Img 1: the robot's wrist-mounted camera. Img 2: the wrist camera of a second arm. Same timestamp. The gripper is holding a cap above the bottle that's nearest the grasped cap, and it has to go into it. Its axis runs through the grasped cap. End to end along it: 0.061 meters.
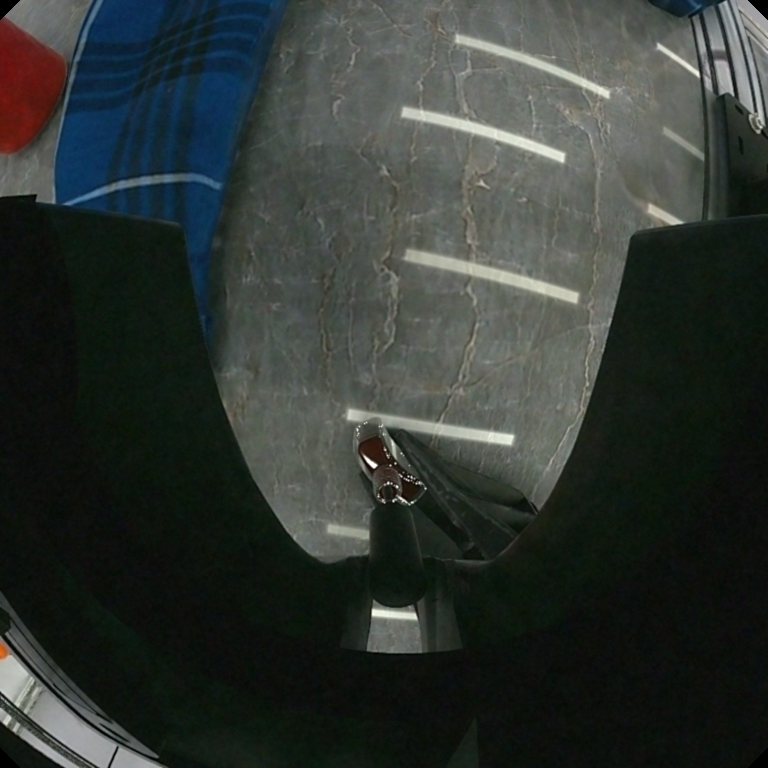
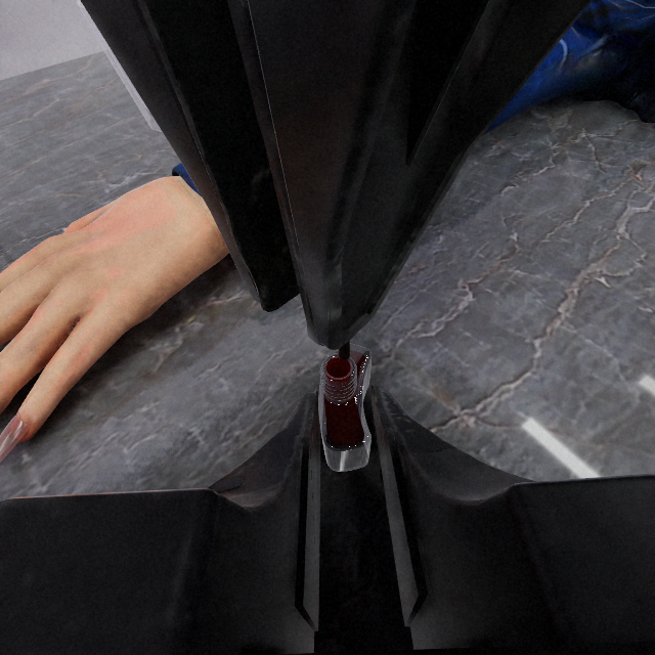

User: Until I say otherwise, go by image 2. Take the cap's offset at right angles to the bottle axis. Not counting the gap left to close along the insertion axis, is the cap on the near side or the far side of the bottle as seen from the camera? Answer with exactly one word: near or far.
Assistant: far

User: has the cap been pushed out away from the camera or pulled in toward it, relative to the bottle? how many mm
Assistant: pushed out away from the camera, 2.5 mm

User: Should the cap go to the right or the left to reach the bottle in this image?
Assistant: The left
